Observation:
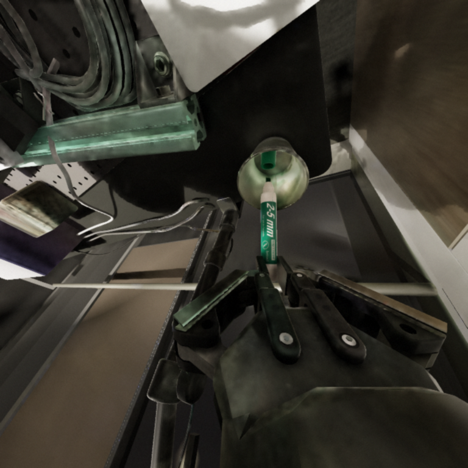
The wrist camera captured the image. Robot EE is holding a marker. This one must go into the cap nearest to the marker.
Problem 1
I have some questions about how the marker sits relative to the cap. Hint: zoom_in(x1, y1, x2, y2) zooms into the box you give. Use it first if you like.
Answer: zoom_in(220, 140, 320, 240)
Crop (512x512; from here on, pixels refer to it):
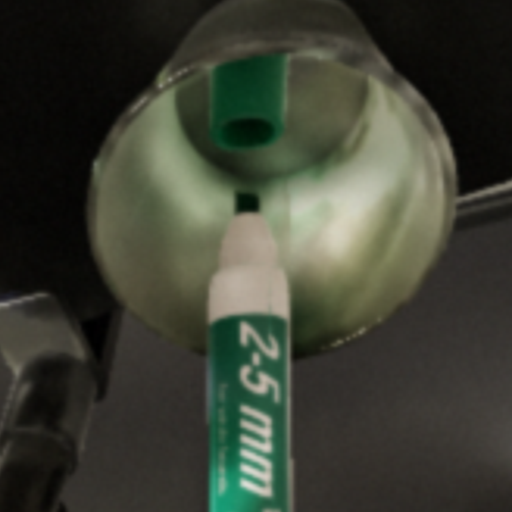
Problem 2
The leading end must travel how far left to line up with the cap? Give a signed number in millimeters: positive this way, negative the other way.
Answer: -0.2
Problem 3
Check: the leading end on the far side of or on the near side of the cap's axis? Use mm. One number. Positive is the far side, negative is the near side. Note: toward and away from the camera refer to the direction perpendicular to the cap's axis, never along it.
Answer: -0.2
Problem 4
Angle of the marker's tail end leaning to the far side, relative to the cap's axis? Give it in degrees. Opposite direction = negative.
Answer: -2
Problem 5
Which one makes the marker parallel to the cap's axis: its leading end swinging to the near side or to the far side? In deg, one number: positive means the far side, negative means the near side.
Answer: -2
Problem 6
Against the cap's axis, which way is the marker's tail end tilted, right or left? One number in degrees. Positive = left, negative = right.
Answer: -1
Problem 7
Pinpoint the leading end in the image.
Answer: (244, 192)
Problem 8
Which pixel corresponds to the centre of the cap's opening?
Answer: (246, 133)
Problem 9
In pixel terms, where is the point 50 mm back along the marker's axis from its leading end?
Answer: (245, 414)
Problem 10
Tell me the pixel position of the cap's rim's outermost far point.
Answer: (246, 147)
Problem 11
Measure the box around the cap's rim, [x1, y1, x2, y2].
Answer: [218, 117, 275, 147]
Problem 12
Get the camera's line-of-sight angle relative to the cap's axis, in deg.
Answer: 61 degrees
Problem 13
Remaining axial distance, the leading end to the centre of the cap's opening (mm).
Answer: 13.8 mm
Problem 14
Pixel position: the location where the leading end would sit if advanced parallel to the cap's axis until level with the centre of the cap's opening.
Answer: (245, 132)
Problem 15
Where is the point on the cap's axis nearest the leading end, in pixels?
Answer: (245, 192)
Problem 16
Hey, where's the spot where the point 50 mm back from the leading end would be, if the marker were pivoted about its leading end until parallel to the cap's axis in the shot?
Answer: (241, 415)
